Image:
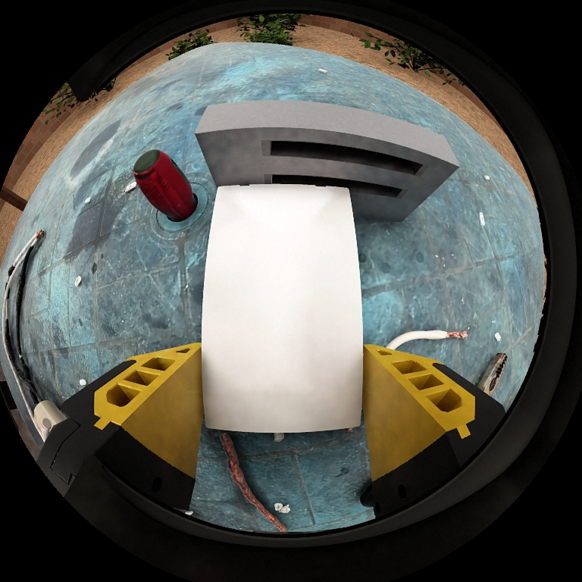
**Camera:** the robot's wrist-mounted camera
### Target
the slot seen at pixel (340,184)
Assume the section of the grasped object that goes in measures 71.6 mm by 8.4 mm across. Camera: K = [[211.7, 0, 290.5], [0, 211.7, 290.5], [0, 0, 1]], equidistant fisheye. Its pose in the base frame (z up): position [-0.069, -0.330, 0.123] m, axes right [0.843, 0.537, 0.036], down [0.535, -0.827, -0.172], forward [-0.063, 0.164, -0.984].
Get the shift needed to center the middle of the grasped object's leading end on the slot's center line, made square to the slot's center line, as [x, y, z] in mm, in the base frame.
[25.8, 16.2, 5.7]
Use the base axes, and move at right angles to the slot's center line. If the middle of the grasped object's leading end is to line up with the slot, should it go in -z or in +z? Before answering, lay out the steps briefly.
Move right ≈ 31.0 mm, along [0.84, 0.53, 0.15]
Move away from the camera ≈ -1.1 mm, along [0.13, 0.08, -0.99]
z: 31.0 × 0.15 + -1.1 × -0.99 = 5.7 mm
Final answer: +z
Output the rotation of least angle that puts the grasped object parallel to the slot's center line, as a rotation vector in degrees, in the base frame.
[1, 1, -1]
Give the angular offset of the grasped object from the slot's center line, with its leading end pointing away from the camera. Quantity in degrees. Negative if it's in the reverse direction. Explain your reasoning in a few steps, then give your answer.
Leading end at [283, 187]
50 mm back along its center line: [282, 274]
If it were straight, that would be at [280, 275]
The difference has a component of 0.8 px towards the camera
At about 0.63 px/mm, that's 0.8 / 0.63 = 1.3 mm
Its rear end leans asin(1.3 / 50) = 1° that way, so its leading end points away from the camera
Final answer: 1
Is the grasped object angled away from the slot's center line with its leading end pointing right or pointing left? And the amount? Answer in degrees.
Left, 1°
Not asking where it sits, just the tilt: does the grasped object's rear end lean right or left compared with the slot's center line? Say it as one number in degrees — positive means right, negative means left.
1
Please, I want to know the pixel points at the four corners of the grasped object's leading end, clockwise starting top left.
[217, 186], [348, 186], [344, 194], [221, 194]
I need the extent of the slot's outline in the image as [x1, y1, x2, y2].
[271, 174, 402, 196]
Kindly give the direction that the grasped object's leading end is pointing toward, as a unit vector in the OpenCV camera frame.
[-0.01, -0.98, 0.20]
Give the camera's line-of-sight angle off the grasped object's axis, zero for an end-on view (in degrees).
51°
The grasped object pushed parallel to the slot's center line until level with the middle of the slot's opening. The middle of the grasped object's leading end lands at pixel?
[282, 187]
